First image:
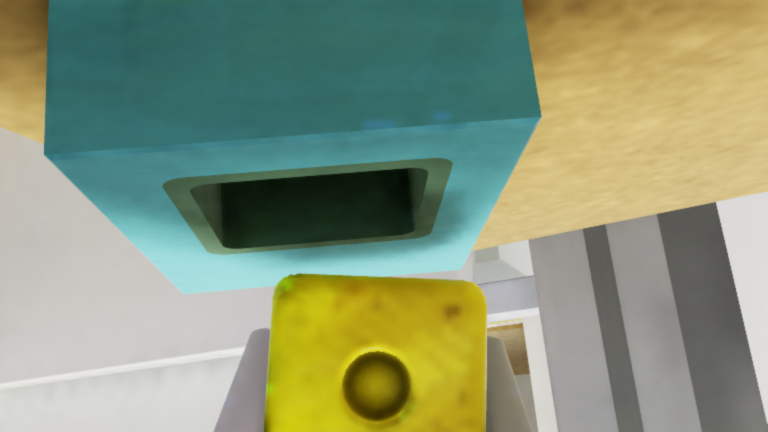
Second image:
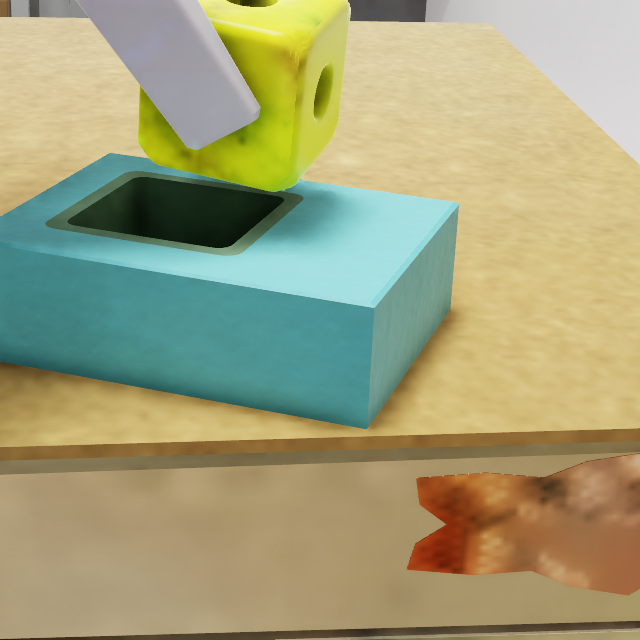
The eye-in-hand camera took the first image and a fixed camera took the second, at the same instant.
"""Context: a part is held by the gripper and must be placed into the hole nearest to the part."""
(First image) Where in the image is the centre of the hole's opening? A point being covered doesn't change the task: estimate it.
(315, 213)
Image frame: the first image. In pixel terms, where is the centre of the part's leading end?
(379, 287)
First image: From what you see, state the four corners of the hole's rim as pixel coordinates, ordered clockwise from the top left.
(186, 185), (430, 166), (413, 234), (225, 250)
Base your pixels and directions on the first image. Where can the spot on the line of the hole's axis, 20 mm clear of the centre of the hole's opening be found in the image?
(323, 321)
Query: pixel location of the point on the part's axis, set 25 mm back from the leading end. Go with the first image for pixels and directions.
(374, 422)
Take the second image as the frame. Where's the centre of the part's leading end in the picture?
(239, 150)
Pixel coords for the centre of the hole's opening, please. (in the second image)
(179, 210)
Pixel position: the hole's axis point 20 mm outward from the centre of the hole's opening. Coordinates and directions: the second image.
(179, 124)
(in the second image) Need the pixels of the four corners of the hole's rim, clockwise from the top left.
(61, 223), (137, 175), (288, 197), (226, 249)
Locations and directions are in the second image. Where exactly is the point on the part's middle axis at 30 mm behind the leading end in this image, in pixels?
(248, 25)
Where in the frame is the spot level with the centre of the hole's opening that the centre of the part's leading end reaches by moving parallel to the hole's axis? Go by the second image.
(238, 202)
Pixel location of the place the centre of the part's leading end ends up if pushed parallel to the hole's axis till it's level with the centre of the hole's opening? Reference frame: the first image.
(373, 224)
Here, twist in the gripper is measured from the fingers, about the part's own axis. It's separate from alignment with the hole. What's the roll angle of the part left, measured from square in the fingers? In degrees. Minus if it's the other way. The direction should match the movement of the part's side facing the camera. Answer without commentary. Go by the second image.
-0.7
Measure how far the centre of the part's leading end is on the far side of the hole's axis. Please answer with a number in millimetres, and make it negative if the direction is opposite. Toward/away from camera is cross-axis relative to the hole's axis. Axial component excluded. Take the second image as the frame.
6.2
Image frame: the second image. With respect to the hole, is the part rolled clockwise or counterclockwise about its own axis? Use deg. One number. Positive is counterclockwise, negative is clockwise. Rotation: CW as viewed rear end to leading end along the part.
1.0
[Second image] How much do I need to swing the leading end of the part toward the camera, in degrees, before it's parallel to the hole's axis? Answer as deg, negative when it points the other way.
9.2
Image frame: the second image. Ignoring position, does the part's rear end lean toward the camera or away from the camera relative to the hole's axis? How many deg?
toward, 9.2°
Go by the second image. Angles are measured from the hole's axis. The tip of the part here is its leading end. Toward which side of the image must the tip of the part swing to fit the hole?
Right
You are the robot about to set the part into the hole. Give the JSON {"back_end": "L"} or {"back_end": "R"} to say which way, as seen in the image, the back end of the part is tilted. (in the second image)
{"back_end": "R"}
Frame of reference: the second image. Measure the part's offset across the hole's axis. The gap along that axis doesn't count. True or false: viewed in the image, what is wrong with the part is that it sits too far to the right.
True
